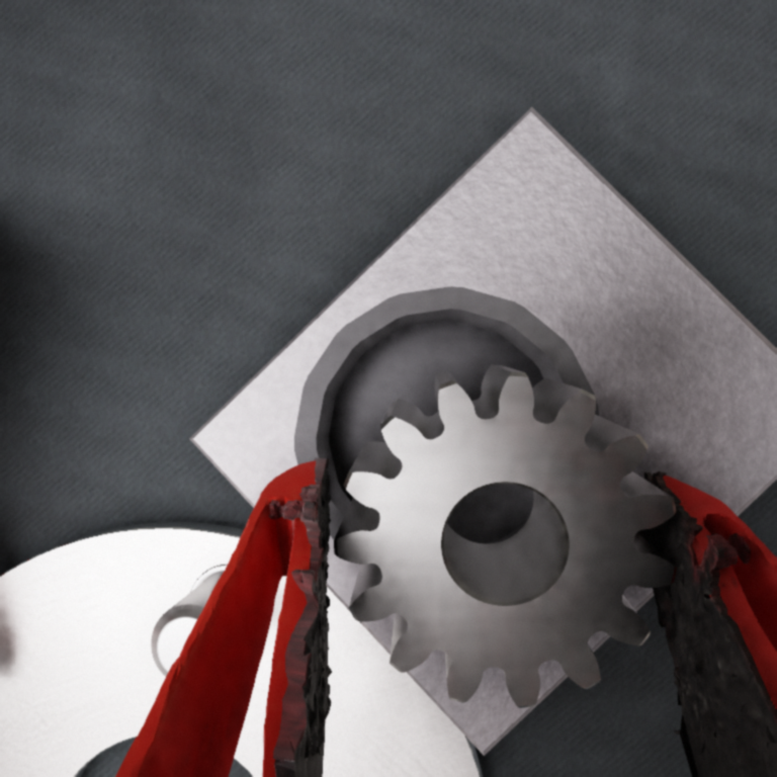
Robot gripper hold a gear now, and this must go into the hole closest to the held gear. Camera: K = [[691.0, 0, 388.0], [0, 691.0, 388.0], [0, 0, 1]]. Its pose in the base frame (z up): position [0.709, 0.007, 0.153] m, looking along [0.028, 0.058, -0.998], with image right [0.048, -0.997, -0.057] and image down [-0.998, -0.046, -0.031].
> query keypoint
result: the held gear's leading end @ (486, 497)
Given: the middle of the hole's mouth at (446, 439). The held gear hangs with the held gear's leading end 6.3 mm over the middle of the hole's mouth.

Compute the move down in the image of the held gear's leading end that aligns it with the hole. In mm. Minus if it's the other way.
-9.0

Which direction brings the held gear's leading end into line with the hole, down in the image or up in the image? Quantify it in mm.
up, 9.0 mm

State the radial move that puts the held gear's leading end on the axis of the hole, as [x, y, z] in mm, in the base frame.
[8.7, 6.6, 0.0]

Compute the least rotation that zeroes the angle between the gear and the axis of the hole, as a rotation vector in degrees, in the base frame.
[-1, 6, 0]

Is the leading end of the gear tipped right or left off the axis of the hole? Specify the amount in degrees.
0 deg

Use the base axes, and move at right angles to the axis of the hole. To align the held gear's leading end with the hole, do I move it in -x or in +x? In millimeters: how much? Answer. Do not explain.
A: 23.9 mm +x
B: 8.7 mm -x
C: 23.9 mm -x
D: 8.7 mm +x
D

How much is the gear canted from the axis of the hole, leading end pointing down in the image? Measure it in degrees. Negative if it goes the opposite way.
-6

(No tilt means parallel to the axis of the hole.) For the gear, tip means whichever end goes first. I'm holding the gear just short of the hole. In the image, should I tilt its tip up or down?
Down

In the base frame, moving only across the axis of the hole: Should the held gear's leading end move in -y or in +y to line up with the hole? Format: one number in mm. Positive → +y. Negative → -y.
6.6
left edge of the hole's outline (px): (316, 439)
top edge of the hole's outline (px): (445, 308)
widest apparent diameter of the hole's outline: 261 px
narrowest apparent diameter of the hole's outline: 258 px
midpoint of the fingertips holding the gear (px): (490, 488)
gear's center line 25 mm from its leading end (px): (504, 542)
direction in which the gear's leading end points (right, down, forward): [0.05, -0.07, 1.00]
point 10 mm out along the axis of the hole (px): (447, 442)
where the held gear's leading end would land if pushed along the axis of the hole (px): (482, 492)
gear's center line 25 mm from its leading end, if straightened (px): (503, 522)
